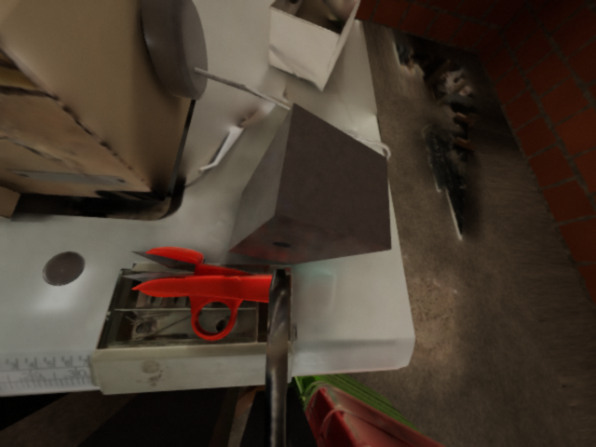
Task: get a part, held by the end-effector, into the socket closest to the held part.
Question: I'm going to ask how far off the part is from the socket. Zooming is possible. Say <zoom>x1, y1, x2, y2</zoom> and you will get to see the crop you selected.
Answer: <zoom>200, 200, 350, 350</zoom>
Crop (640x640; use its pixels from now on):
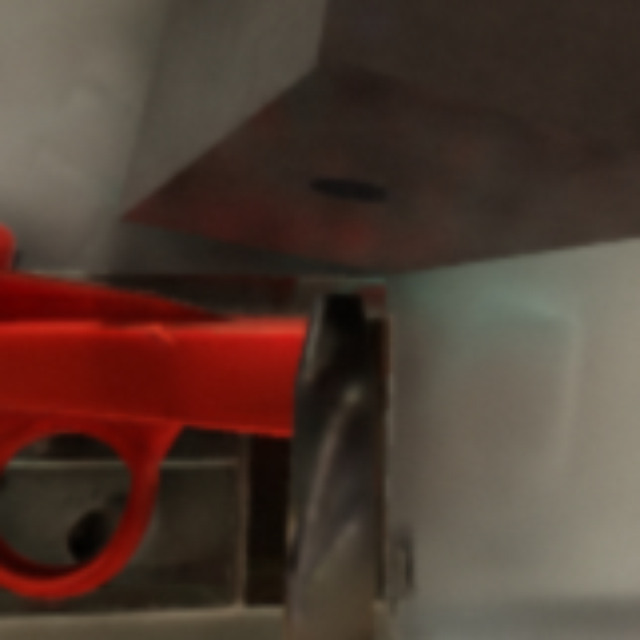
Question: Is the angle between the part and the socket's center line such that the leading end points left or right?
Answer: Left
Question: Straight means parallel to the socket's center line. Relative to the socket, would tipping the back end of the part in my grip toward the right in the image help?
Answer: No
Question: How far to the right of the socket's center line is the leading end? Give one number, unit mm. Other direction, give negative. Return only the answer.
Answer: +0.3
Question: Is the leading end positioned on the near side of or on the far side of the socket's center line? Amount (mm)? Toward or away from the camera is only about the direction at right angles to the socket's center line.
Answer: Hard to tell from this view: somewhere between 2.0 mm to the near side and 8.0 mm to the far side. I'd look again from closer, or from another side.
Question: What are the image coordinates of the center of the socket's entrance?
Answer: (351,190)
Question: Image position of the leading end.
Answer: (337,296)
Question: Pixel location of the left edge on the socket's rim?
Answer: (308,184)
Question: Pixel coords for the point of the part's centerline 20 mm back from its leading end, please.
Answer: (333,472)
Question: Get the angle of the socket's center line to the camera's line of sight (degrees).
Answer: 77
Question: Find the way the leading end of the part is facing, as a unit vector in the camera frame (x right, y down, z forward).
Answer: [-0.01, -0.94, 0.34]
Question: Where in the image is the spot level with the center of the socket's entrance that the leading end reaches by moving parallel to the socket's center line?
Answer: (353,193)
